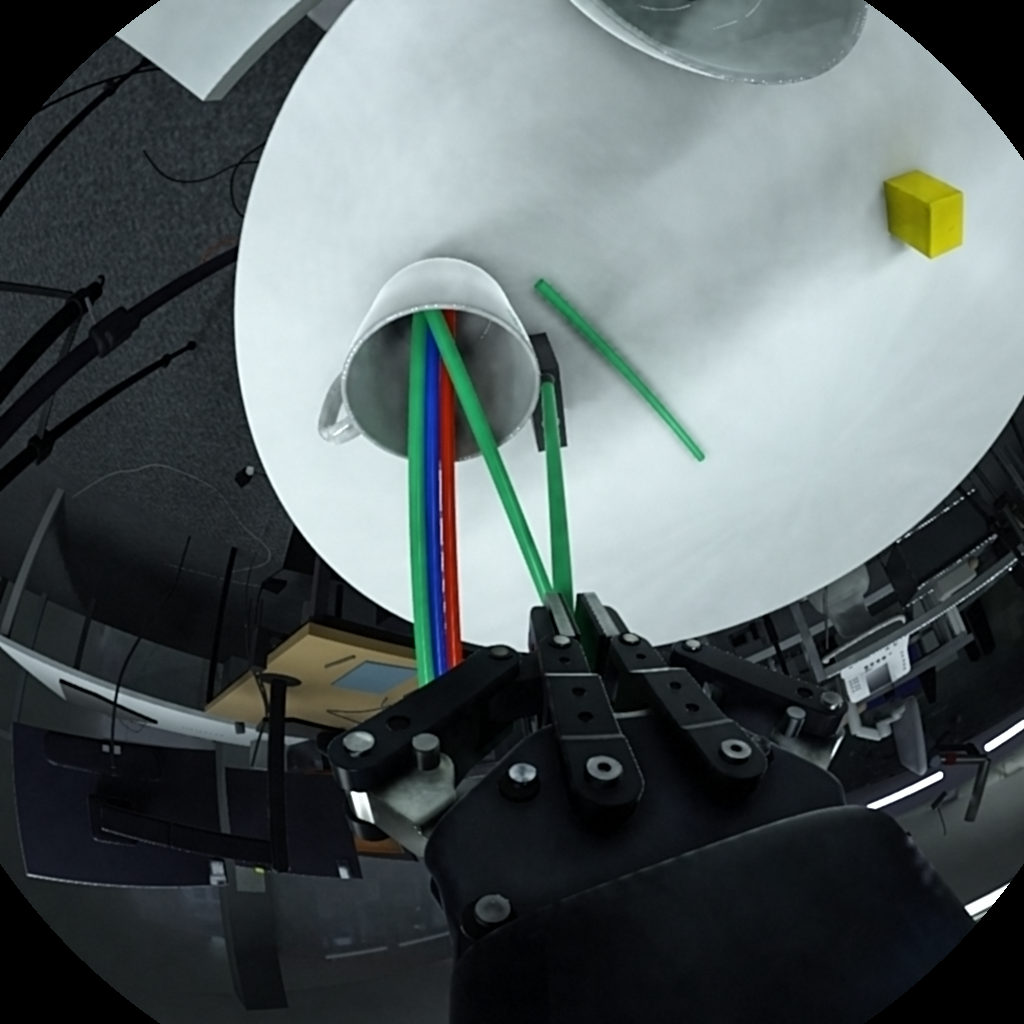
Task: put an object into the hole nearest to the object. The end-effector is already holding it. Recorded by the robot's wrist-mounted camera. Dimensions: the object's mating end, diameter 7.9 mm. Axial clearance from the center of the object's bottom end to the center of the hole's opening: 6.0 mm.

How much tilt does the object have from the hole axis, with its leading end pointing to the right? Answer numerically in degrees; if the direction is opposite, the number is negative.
8

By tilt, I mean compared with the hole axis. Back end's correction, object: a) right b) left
a
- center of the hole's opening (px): [544, 381]
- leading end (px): [547, 387]
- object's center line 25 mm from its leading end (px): [549, 414]
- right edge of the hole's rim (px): [553, 378]
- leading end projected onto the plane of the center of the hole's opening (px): [545, 381]
